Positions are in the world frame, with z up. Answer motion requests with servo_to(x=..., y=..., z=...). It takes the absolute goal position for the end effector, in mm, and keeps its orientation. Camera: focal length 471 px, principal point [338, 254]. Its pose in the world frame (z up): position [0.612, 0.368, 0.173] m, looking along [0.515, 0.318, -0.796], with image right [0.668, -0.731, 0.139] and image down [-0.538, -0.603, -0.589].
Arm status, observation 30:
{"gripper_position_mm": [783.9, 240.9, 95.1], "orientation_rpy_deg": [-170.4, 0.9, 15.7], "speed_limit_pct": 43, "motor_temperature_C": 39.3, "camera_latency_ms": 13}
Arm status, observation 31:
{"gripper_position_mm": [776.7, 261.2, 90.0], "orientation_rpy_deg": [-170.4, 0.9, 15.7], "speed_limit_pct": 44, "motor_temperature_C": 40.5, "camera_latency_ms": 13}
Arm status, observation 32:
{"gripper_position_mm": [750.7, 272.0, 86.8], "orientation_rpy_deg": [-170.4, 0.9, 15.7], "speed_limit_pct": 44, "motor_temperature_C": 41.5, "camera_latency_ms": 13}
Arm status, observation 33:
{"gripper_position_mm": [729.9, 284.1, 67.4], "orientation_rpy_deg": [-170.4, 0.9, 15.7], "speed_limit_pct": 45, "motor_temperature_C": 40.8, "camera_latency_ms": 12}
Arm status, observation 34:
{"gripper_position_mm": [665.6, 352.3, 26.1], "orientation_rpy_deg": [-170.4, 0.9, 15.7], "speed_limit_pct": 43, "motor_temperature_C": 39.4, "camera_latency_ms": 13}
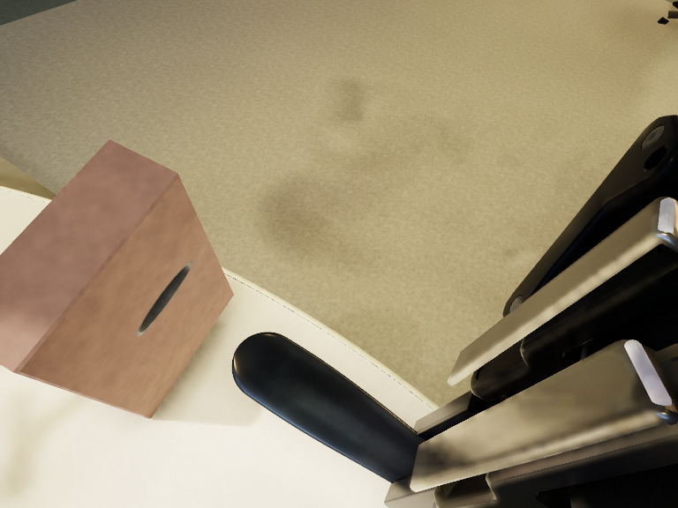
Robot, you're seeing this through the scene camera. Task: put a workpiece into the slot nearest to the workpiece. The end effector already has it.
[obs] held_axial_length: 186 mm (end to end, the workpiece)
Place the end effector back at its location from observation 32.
servo_to(x=750.7, y=272.0, z=86.8)

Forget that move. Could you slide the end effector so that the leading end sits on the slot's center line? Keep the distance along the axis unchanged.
servo_to(x=664.2, y=351.9, z=36.6)
